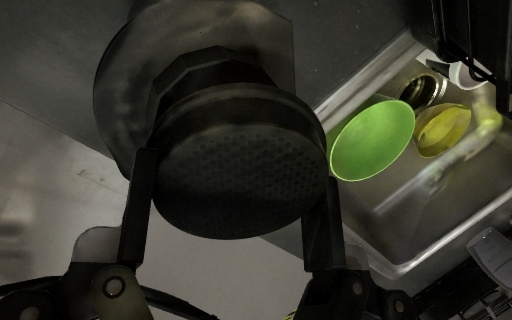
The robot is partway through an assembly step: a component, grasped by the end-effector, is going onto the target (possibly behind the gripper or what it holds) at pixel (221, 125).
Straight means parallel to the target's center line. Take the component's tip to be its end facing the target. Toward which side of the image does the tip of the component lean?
Right

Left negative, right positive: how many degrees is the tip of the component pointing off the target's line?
13°

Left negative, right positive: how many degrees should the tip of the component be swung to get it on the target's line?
-13°

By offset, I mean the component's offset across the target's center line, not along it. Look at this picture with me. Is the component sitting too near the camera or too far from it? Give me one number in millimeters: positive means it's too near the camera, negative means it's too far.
-4 mm
